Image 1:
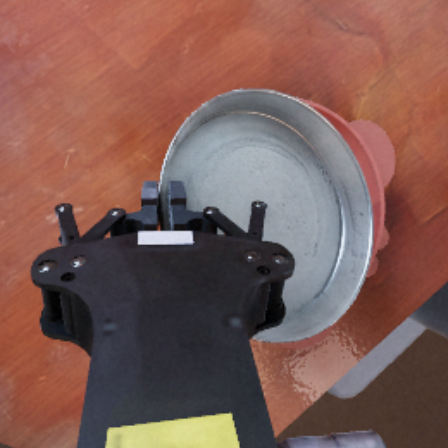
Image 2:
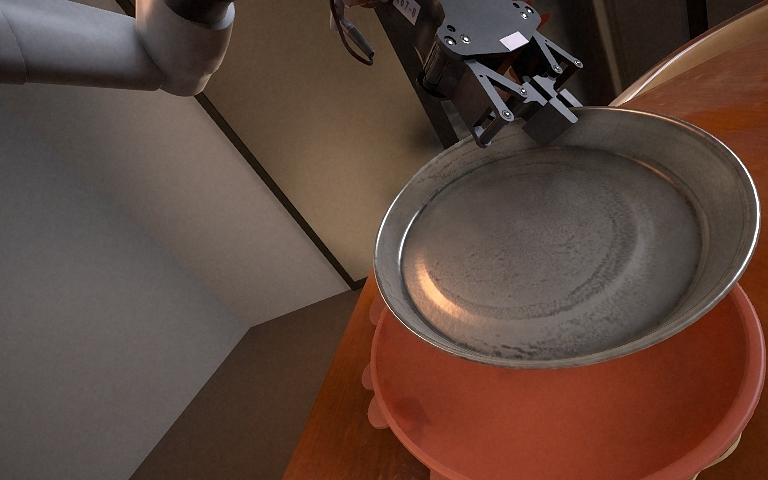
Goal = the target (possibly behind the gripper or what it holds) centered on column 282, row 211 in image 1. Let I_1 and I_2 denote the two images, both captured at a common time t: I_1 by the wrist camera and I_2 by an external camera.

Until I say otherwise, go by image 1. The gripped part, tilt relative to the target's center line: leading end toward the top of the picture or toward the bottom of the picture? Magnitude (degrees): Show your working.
Leading end at (259, 212)
20 mm back along its center line: (278, 207)
If it were straight, that would be at (272, 216)
The difference has a component of 10.7 px toward the top of the picture
At about 1.82 px/mm, that's 10.7 / 1.82 = 5.9 mm
Its back end leans asin(5.9 / 20) = 17° that way, so its leading end points toward the bottom of the picture
=> 17° down
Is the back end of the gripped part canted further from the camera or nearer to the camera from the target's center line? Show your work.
Leading end at (259, 212)
20 mm back along its center line: (278, 207)
If it were straight, that would be at (272, 216)
The difference has a component of 4.6 px further from the camera
At about 1.7 px/mm, that's 4.6 / 1.7 = 2.7 mm
Its back end leans asin(2.7 / 20) = 8° that way, so its leading end points nearer to the camera
=> further
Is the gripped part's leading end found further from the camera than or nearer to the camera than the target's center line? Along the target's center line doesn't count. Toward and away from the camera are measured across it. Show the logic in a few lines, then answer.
Image 1: leading end at (259, 212), target at (282, 211)
Image 2: leading end at (508, 232), target at (496, 300)
Let g be the gap along the axis, d the offset away from image 1's camera, and s the offset downward in image 1
s ≈ 4.5 mm
In image 1 it looks -13.1 mm out along the axis: 0.42 g + 0.91 d - 0.02 s = -13.1
In image 2 it looks 28.0 mm out along the axis: 0.73 g - 0.29 d + 0.62 s = 28.0
Solving: g = 24.4 mm, d = -25.6 mm
=> nearer
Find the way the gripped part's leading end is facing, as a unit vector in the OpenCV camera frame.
[-0.41, 0.22, 0.89]
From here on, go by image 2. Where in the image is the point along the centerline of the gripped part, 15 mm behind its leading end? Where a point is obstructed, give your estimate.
(501, 213)
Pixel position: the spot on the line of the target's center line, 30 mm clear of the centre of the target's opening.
(472, 257)
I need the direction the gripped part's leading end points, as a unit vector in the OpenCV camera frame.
[0.52, 0.59, 0.62]
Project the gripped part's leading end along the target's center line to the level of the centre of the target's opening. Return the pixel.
(524, 267)
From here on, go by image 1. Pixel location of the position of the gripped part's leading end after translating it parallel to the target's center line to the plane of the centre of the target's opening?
(246, 207)
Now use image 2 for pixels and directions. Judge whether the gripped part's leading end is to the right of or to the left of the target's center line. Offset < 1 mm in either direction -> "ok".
right
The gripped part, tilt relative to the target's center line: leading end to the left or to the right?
left
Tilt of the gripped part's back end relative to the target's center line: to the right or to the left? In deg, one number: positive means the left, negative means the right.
-2
